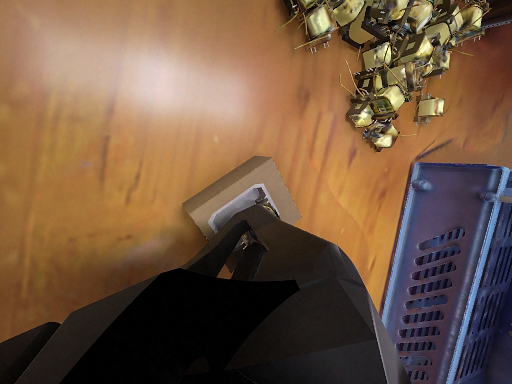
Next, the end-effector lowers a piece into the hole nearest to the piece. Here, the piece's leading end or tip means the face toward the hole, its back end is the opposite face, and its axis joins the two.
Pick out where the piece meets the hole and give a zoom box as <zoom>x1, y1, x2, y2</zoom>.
<zoom>190, 150, 330, 290</zoom>
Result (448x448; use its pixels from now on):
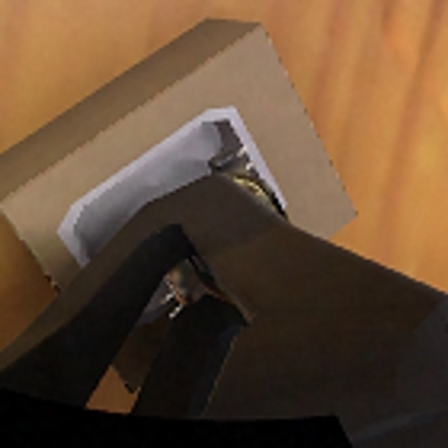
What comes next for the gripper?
Swing the piece's back end 8° to the left and 5° toward the bottom of the picture, pivoting on its leading end. Move the piece 2 mm to the left. Then slide it straight in.
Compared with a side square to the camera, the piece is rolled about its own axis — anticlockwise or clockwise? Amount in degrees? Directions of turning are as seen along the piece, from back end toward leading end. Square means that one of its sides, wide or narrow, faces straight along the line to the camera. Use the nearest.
35° clockwise
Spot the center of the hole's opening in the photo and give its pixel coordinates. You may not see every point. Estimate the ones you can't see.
(179, 217)
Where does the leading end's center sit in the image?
(203, 227)
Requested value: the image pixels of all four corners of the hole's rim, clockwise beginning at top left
(64, 220), (222, 108), (280, 214), (135, 324)
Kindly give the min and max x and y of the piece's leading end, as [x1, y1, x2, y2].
[115, 136, 281, 321]
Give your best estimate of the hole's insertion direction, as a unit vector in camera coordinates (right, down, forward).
[-0.41, -0.18, 0.89]
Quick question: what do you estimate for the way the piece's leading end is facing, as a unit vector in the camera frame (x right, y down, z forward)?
[-0.54, -0.07, 0.84]
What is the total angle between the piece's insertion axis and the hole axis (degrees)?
10
